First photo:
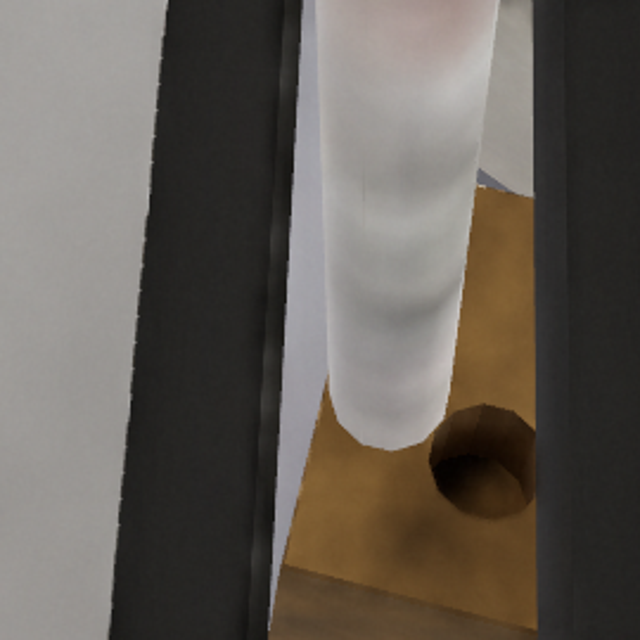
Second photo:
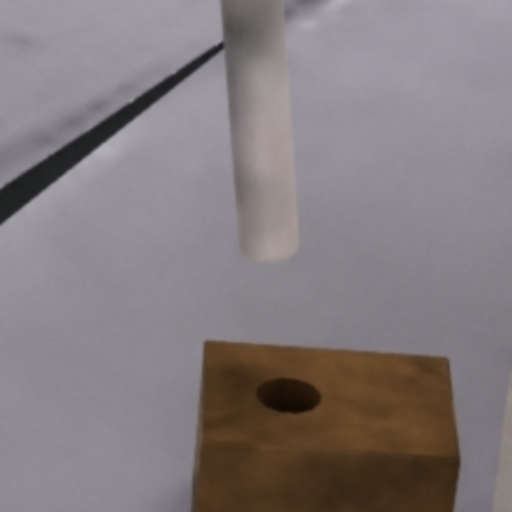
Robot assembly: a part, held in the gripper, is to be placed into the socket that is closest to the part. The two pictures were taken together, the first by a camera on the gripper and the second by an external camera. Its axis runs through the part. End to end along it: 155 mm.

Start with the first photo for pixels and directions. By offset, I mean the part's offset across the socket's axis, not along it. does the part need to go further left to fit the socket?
no
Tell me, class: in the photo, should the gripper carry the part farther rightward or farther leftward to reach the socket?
It should carry it farther rightward.
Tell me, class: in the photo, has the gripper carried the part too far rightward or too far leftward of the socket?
It has carried it too far leftward.
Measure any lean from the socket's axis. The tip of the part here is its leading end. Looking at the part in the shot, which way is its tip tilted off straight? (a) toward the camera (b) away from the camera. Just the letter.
b
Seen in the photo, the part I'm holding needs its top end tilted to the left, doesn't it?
No
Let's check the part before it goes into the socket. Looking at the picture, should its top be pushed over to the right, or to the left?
Right
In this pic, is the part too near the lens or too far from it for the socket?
Too near
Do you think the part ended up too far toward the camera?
Yes
